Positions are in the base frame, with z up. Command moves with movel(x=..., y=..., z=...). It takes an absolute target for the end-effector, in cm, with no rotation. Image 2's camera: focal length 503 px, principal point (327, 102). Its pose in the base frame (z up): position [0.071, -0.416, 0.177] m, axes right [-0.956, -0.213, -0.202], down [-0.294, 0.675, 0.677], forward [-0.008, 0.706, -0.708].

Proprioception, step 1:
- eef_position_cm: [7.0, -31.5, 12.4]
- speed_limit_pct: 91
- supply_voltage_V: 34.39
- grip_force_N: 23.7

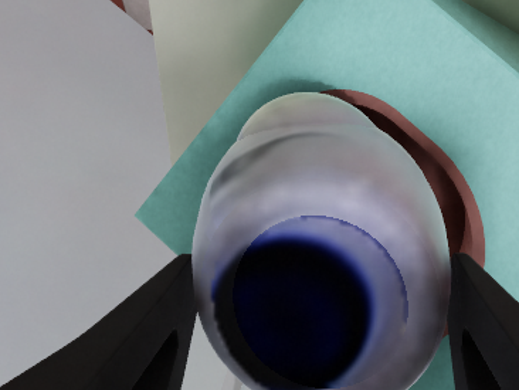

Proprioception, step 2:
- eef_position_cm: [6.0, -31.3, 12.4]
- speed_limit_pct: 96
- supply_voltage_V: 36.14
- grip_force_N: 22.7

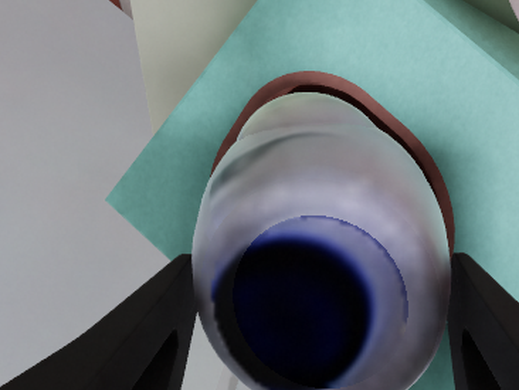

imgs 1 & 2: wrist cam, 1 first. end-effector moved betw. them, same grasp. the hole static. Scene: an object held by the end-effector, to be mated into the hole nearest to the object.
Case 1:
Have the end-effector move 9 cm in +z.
movel(x=6.0, y=-31.3, z=21.4)
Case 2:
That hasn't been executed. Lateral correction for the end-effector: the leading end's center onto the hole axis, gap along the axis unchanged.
movel(x=6.1, y=-31.3, z=12.4)
